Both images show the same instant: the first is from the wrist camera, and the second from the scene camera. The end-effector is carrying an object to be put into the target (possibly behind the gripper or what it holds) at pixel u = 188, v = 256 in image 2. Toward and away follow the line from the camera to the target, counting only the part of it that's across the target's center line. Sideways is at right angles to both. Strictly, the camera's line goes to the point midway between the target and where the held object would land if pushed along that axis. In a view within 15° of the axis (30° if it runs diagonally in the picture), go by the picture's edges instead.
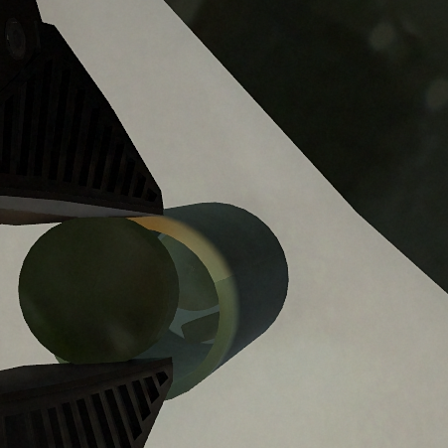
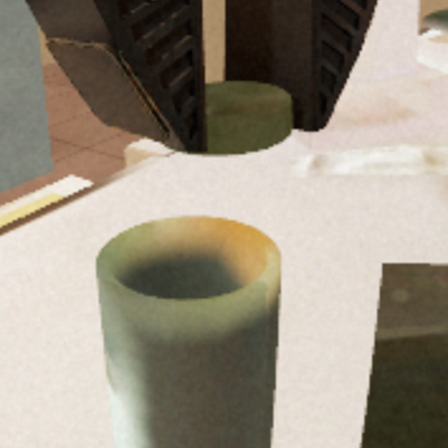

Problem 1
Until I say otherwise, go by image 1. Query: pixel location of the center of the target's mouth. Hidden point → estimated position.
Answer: (136, 310)

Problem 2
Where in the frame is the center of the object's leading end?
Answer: (106, 287)

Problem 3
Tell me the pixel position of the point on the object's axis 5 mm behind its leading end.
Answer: (96, 291)

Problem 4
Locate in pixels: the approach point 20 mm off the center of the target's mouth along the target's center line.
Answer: (102, 325)

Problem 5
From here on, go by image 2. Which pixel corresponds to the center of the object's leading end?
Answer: (225, 133)

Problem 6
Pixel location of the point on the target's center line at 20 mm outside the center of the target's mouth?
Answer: (185, 165)

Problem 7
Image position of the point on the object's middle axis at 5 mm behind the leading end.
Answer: (223, 108)

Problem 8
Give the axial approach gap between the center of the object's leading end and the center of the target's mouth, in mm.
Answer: 25.7

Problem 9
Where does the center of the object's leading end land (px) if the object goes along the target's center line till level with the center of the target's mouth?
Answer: (226, 250)

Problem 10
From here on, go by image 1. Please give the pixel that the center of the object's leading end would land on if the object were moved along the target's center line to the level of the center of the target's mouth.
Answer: (149, 273)

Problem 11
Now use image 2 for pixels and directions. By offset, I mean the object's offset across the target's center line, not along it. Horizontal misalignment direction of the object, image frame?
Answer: right

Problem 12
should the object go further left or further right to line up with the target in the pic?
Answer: further left

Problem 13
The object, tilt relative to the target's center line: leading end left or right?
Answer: Right

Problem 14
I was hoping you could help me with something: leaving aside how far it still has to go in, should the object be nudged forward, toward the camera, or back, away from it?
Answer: forward

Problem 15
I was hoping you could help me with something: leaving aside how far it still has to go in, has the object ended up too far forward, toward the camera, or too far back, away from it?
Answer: back
